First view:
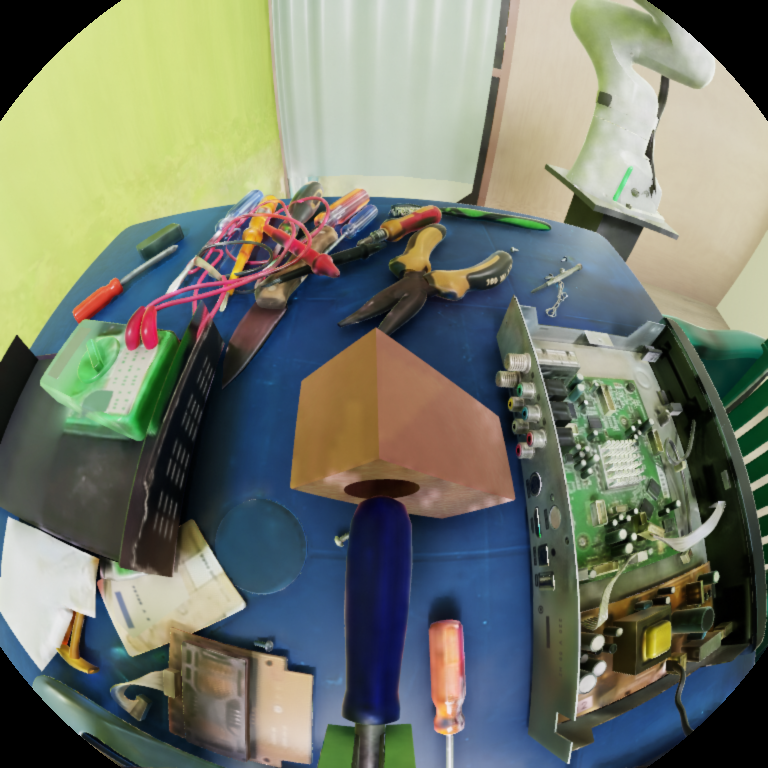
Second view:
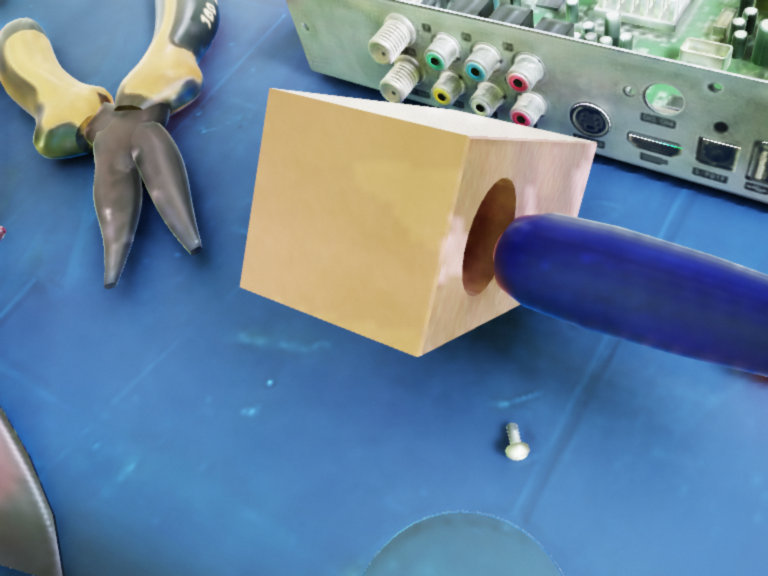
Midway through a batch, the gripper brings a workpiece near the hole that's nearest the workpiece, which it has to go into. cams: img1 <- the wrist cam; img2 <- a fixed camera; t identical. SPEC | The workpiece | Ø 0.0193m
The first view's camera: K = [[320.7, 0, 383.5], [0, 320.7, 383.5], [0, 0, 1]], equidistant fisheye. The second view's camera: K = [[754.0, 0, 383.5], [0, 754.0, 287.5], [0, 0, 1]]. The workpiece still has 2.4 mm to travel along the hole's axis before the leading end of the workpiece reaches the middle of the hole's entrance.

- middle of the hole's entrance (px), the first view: (381, 490)
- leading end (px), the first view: (382, 499)
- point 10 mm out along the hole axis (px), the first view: (382, 521)
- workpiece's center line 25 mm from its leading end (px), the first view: (378, 575)
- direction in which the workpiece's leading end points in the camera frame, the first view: [0.04, -0.74, 0.68]
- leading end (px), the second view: (503, 249)
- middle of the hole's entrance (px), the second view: (490, 237)
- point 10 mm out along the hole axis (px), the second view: (538, 252)
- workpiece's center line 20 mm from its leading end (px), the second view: (598, 277)
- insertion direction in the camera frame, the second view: [-0.85, -0.30, 0.43]
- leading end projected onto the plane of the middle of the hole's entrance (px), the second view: (492, 245)
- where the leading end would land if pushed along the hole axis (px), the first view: (382, 492)
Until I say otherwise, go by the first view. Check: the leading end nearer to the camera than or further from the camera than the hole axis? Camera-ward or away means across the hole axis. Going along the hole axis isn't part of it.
further
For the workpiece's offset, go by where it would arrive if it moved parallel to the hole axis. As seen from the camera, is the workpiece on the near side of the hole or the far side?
far
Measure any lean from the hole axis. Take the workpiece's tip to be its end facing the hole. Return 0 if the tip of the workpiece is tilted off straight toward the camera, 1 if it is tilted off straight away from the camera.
1
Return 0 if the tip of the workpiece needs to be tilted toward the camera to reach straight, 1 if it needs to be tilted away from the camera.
0
